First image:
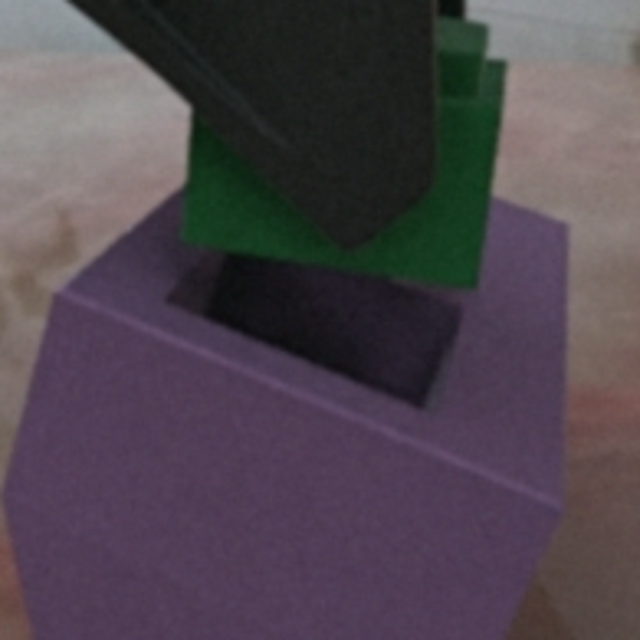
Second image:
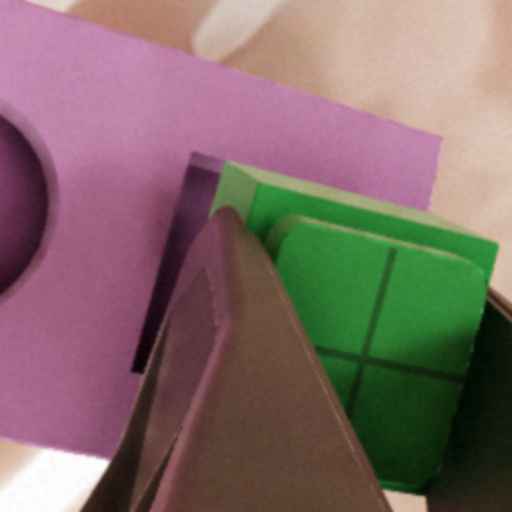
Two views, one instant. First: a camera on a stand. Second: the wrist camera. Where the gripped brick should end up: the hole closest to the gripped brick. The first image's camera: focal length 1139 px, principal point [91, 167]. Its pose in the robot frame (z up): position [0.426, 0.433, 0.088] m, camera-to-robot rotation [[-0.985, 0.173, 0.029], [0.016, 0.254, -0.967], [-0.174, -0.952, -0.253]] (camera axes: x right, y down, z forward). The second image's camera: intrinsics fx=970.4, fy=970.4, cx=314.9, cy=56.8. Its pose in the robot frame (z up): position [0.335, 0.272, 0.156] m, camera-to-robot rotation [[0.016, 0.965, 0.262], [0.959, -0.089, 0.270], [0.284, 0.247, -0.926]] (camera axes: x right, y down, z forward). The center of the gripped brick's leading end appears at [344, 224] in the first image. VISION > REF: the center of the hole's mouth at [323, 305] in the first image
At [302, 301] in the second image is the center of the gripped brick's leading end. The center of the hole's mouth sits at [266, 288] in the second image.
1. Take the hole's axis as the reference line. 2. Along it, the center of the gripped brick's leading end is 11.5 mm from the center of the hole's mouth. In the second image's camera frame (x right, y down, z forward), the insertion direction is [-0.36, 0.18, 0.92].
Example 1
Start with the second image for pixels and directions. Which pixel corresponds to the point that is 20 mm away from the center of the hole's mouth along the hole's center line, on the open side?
[316, 295]

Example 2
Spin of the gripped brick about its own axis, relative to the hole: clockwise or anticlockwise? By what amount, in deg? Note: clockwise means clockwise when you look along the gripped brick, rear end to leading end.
2 deg anticlockwise

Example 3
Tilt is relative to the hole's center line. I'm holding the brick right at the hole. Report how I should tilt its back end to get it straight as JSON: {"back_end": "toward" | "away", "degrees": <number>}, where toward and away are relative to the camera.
{"back_end": "away", "degrees": 2}

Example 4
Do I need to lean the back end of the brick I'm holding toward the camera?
No.

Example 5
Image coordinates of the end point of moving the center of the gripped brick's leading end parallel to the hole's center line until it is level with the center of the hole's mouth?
[275, 297]

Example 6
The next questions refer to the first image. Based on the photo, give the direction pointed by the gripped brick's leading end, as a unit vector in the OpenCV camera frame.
[-0.04, 0.96, 0.27]

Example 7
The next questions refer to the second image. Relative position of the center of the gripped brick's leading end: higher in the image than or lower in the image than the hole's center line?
Lower

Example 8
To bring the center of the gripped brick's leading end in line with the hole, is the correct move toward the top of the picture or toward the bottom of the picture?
Up

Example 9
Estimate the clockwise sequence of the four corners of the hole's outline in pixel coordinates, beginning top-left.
[191, 150], [388, 209], [342, 426], [128, 379]

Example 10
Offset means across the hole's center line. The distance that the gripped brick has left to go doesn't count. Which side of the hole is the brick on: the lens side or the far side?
the far side

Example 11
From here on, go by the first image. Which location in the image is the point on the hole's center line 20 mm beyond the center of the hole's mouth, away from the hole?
[376, 159]

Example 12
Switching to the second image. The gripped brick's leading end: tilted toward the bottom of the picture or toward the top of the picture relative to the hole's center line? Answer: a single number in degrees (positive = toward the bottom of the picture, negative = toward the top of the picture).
-13

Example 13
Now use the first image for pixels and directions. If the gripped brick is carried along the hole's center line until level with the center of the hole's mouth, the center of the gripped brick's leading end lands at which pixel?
[314, 307]
